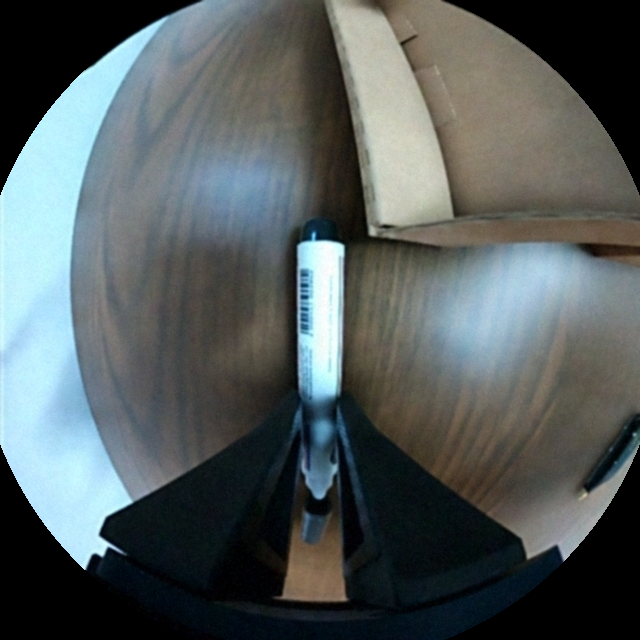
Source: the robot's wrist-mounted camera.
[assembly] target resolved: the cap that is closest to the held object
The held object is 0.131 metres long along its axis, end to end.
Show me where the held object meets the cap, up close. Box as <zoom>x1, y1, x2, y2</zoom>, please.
<zoom>270, 450, 370, 550</zoom>
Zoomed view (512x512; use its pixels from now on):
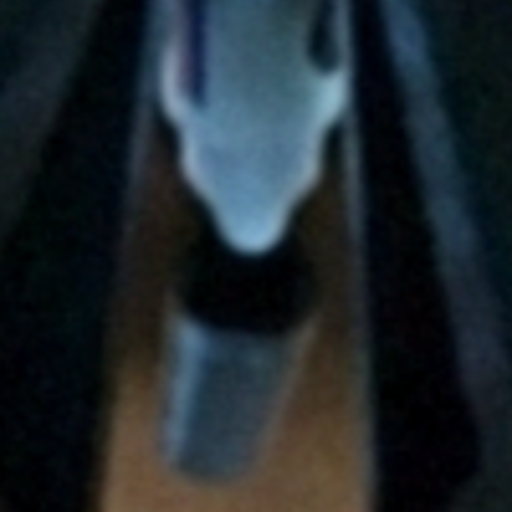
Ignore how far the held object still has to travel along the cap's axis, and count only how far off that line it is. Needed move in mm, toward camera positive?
1.6 mm
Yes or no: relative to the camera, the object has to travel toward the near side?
Yes
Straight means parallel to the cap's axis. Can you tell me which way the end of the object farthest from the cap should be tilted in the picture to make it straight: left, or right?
Right
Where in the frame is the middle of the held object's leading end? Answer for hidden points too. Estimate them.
(251, 265)
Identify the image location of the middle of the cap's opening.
(246, 284)
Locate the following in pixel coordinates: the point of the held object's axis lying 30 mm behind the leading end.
(252, 73)
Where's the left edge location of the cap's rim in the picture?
(181, 272)
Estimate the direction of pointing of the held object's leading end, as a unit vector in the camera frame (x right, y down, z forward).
[-0.01, 0.99, 0.16]
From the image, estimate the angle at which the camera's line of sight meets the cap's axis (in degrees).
35°
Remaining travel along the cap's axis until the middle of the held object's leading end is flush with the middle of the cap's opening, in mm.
1.5 mm
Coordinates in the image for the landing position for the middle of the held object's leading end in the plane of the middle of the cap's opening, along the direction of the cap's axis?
(249, 273)
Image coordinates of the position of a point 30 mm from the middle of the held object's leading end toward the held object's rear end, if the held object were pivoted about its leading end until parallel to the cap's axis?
(289, 79)
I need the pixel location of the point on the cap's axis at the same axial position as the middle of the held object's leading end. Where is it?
(248, 277)
